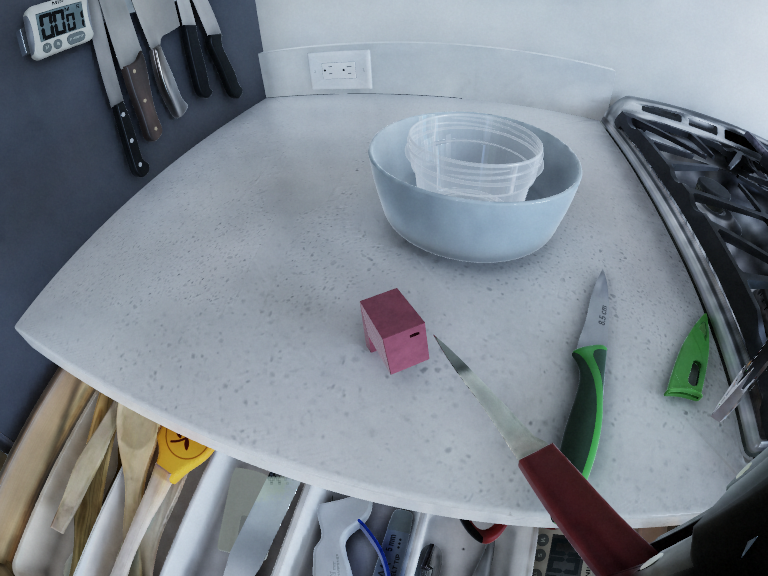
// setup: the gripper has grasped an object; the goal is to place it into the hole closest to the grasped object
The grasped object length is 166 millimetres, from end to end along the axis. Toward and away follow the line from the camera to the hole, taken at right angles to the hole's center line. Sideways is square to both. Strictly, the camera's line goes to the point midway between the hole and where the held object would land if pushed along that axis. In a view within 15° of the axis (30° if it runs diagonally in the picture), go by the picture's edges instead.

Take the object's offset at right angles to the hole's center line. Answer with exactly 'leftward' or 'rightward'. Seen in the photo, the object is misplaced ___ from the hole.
rightward
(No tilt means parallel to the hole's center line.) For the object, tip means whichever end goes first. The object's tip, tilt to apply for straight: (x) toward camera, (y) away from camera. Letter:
x
